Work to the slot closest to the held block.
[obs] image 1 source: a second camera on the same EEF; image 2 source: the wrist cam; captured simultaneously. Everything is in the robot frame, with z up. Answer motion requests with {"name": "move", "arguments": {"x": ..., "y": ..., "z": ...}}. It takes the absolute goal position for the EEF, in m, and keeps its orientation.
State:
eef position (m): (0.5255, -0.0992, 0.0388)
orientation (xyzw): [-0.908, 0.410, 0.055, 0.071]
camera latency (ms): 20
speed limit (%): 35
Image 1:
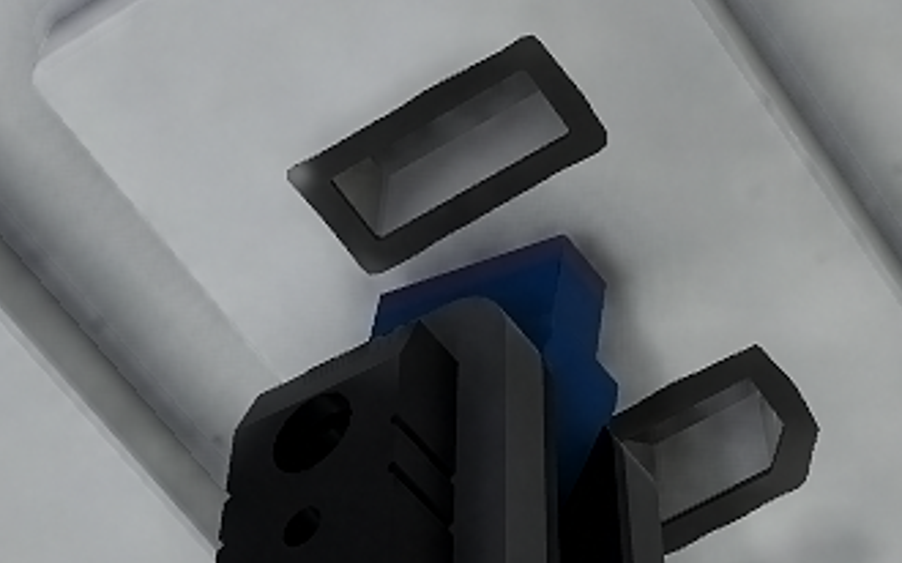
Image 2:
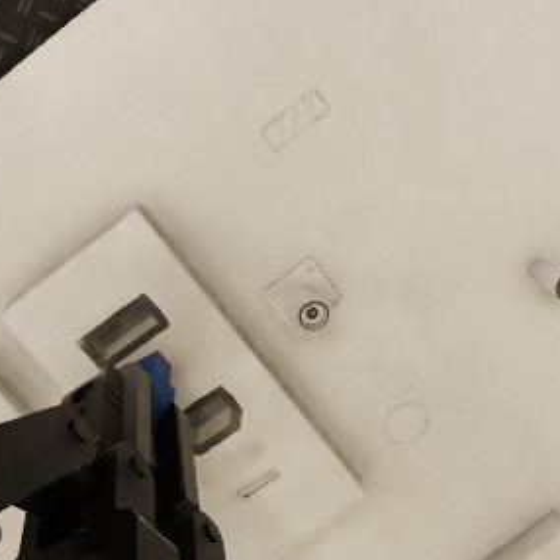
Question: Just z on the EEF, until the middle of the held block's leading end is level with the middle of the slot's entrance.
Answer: {"name": "move", "arguments": {"x": 0.5255, "y": -0.0992, "z": 0.0346}}
